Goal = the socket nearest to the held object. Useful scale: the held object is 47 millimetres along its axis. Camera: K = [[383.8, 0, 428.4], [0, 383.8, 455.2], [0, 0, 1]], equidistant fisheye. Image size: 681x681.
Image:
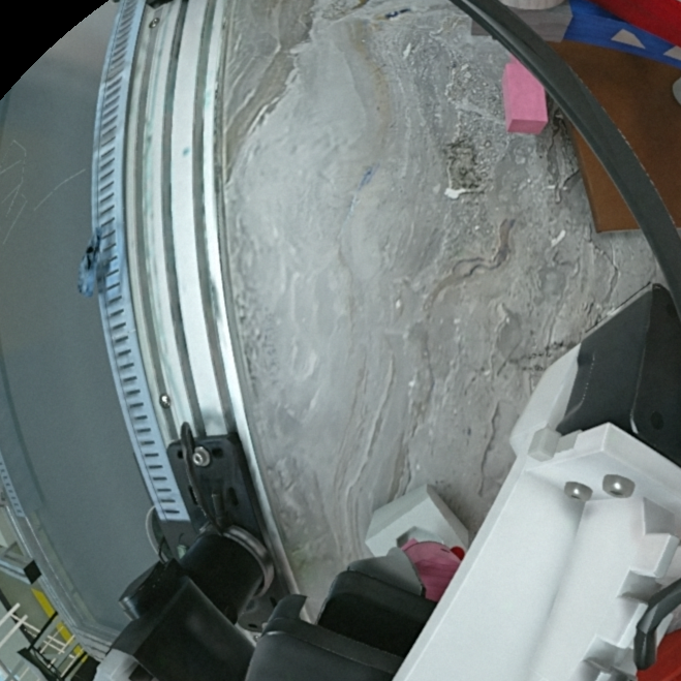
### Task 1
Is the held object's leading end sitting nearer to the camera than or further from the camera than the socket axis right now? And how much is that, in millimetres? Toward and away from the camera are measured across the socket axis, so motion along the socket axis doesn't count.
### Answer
Nearer, 2 mm
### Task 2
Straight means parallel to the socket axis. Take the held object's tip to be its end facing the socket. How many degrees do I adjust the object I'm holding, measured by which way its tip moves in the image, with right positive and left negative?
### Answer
2°
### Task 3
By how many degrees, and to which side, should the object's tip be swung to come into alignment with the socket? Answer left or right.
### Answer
2 degrees, right
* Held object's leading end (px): (423, 563)
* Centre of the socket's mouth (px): (421, 553)
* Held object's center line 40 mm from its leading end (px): (434, 590)
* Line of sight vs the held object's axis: 18 degrees
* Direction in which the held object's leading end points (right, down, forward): [-0.13, -0.02, 0.99]
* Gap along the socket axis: 27 mm
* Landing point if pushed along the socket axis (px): (419, 550)
